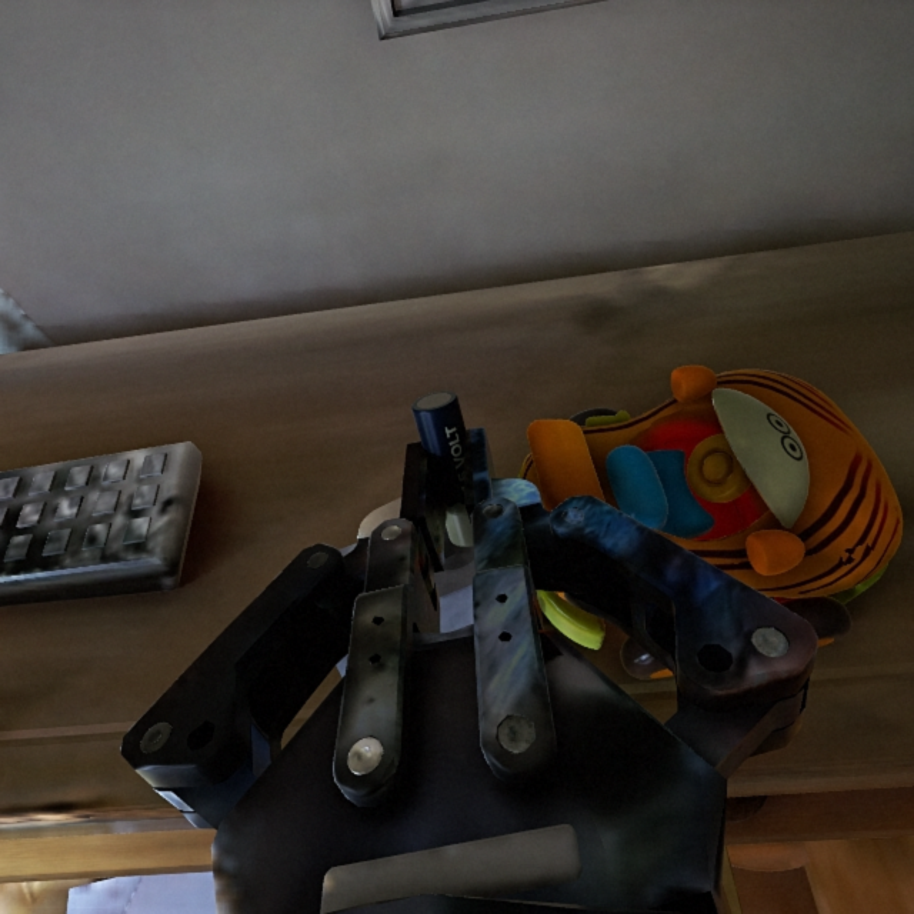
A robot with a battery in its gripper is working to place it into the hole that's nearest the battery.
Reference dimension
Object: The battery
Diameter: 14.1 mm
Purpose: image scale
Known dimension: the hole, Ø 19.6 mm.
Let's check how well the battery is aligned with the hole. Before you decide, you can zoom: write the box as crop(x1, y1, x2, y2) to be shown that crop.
crop(380, 400, 600, 620)
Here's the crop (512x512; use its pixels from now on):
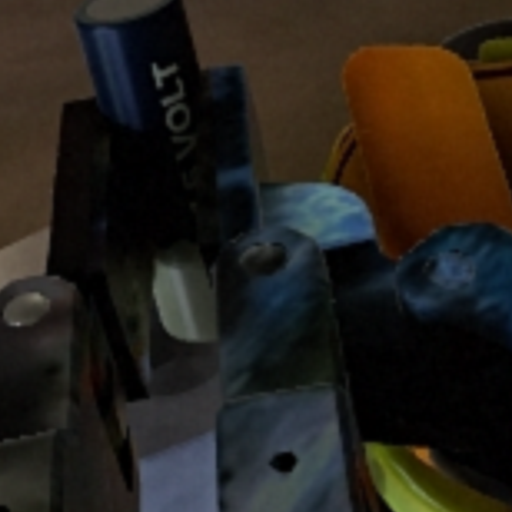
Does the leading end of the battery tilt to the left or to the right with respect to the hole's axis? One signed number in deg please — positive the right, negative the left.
0
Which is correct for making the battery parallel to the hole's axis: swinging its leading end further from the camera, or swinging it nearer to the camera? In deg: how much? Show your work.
Leading end at (212, 319)
50 mm back along its center line: (126, 4)
If it were straight, that would be at (130, 17)
The difference has a component of 15.7 px further from the camera
At about 3.58 px/mm, that's 15.7 / 3.58 = 4.4 mm
Its tail end leans asin(4.4 / 50) = 5° that way, so its leading end points nearer to the camera
Answer: further, 5°
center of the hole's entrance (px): (169, 347)
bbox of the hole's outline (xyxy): [103, 302, 236, 396]
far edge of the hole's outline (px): (158, 305)
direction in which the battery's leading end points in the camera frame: [0.23, 0.86, 0.45]
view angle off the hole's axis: 49°
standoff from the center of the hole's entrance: 2.5 mm
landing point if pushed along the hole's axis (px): (216, 332)
